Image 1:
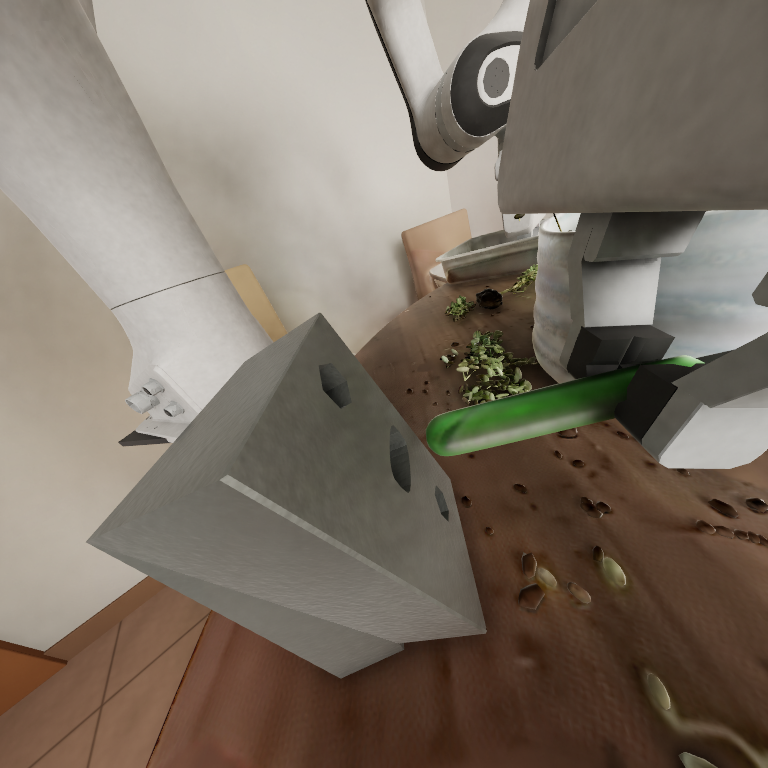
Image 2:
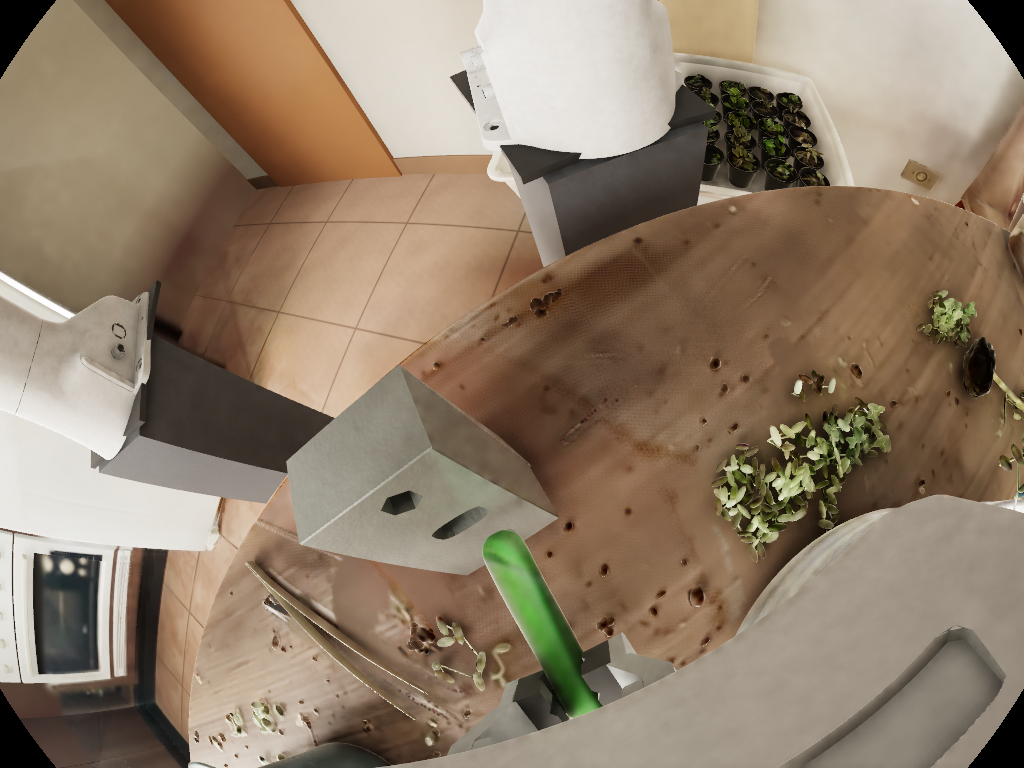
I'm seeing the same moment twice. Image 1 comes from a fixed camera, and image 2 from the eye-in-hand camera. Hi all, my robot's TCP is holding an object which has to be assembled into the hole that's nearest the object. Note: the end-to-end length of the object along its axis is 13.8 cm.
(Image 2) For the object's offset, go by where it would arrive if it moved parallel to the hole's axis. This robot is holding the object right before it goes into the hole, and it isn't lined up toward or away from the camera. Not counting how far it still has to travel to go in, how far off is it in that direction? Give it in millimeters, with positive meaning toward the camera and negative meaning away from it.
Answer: -2 mm

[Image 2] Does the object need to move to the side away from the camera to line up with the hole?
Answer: No

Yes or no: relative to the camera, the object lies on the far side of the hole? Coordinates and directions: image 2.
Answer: Yes

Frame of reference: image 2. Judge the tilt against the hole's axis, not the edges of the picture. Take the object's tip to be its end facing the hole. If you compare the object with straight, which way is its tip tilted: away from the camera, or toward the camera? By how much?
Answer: Toward the camera, 8 degrees

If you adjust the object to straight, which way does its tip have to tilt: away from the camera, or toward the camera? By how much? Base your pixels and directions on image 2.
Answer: Away from the camera, 8 degrees

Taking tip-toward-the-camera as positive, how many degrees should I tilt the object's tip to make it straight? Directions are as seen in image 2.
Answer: -8 degrees

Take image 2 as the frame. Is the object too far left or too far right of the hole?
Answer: right

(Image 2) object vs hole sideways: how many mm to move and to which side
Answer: 9 mm, left

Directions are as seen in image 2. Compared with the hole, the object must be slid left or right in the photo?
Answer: Left
